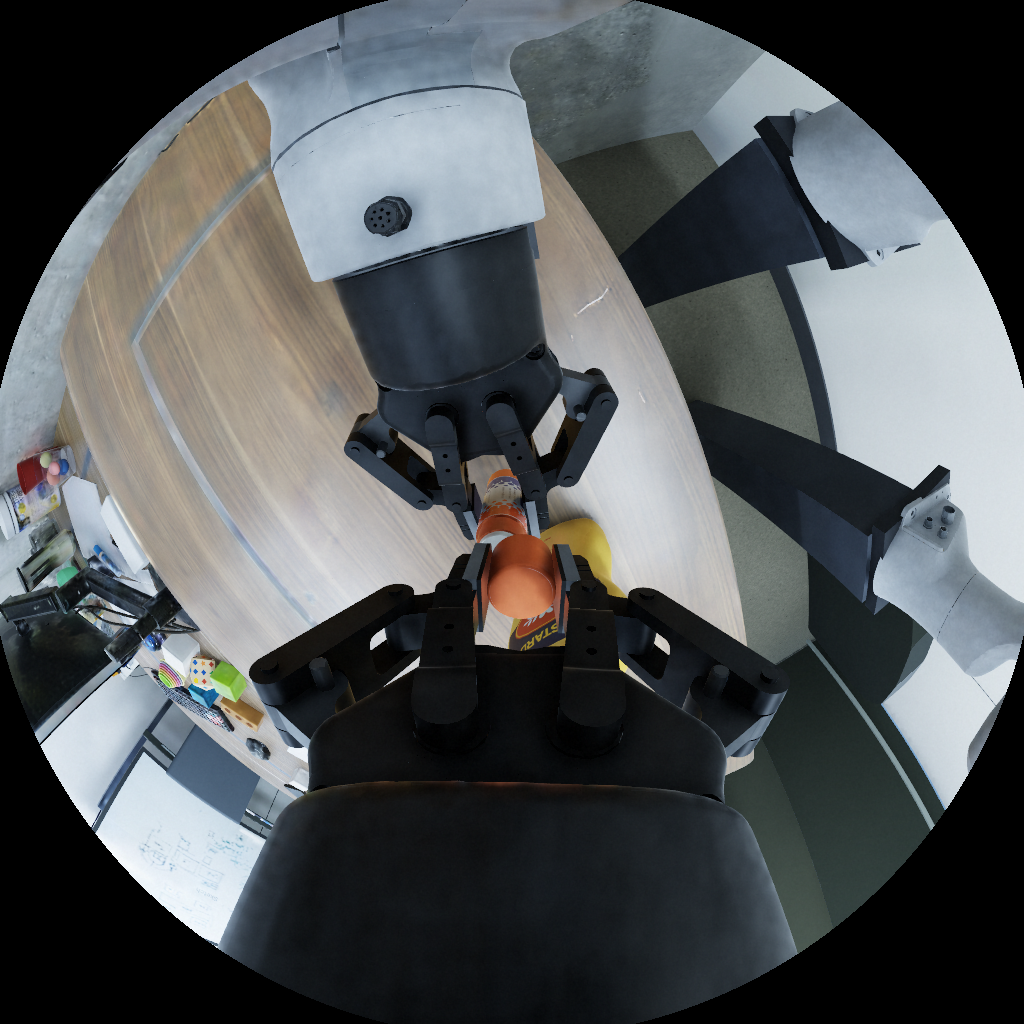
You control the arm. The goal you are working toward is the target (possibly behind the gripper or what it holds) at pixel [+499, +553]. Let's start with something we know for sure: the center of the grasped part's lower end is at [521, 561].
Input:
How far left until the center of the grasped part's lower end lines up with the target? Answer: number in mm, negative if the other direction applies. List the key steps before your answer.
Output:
Leading end at [521, 561], target at [499, 553]
Gap along the axis ≈ 15.6 mm
Pushed straight on, it lands at [521, 544]
Its miss has a component of 21.2 px right
Scale that way ≈ 2.05 px/mm
Offset = 21.2 / 2.05 = 10.3 mm
So: 10.3
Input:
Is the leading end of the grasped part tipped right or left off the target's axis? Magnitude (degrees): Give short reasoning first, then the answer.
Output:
Leading end at [521, 561]
20 mm back along its center line: [521, 587]
If it were straight, that would be at [521, 587]
The difference has a component of 0.1 px left
At about 2.51 px/mm, that's 0.1 / 2.51 = 0.0 mm
Its back end leans asin(0.0 / 20) = 0° that way
So: 0°
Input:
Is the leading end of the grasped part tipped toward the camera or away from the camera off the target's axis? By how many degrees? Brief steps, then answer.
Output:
If it were straight, the grasped part would be seen about 32° from end-on
It's seen about 32° from end-on
Its back end leans 32 - 32 = 0°
So: 0°
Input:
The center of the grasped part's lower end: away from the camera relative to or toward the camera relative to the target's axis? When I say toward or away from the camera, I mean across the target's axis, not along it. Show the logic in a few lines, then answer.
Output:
Leading end at [521, 561], target at [499, 553]
Gap along the axis ≈ 15.6 mm
Pushed straight on, it lands at [521, 544]
Its miss has a component of 11.1 px toward the camera
Scale that way ≈ 1.78 px/mm
Offset = 11.1 / 1.78 = 6.2 mm
So: toward
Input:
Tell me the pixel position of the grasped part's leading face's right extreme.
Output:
[552, 562]
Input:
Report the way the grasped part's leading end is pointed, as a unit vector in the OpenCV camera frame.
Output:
[0.03, -0.41, 0.91]
